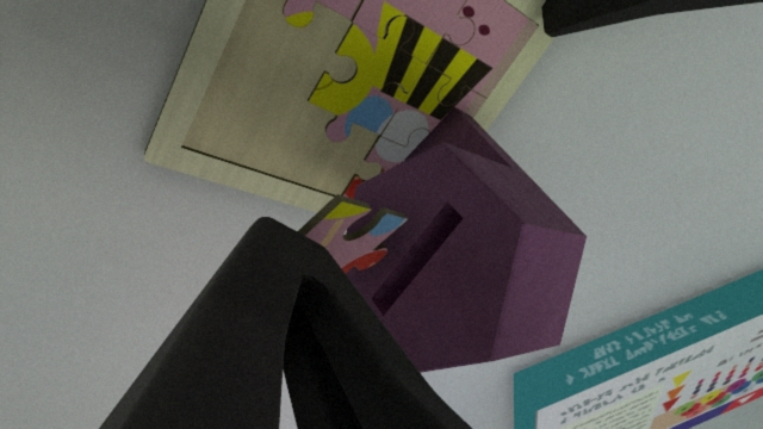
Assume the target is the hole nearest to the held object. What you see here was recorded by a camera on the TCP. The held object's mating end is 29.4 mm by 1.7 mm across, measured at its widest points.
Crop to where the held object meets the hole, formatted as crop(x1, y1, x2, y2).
crop(230, 100, 500, 370)
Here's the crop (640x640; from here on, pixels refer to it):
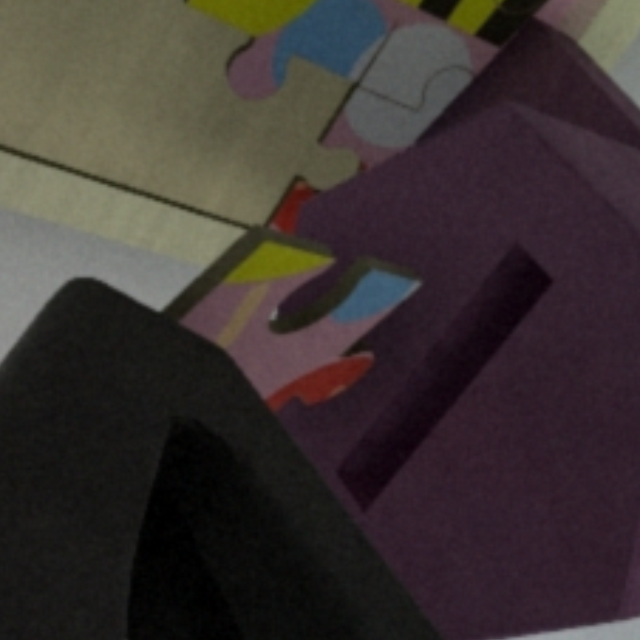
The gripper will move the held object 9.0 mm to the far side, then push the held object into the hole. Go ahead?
Not yet. That move goes the wrong way. Tilt the held object's back end 15 deg to the far side, pivoting on its leading end. Twist it 7 deg counterclockwise, as seen from its back end. Move the held object 9.0 mm to the near side. Then guide it straight in.
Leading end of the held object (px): (353, 372)
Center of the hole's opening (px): (437, 382)
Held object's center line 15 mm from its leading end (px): (282, 368)
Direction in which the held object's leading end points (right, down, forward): [0.45, 0.10, 0.89]
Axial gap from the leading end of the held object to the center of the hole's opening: 3.0 mm
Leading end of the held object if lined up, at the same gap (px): (419, 381)
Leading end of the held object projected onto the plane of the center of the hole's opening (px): (372, 373)
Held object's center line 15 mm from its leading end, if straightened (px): (251, 366)
